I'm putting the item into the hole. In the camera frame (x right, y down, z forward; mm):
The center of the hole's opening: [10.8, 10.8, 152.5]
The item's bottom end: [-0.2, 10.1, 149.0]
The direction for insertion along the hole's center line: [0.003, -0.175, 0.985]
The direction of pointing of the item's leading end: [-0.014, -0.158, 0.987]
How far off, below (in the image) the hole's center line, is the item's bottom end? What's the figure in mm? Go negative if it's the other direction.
-1.3

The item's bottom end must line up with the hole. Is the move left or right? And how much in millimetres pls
11.0 mm right

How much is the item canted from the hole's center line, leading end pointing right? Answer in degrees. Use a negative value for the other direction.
-1.0

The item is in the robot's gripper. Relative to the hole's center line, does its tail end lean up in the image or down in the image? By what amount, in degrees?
1.0 deg up
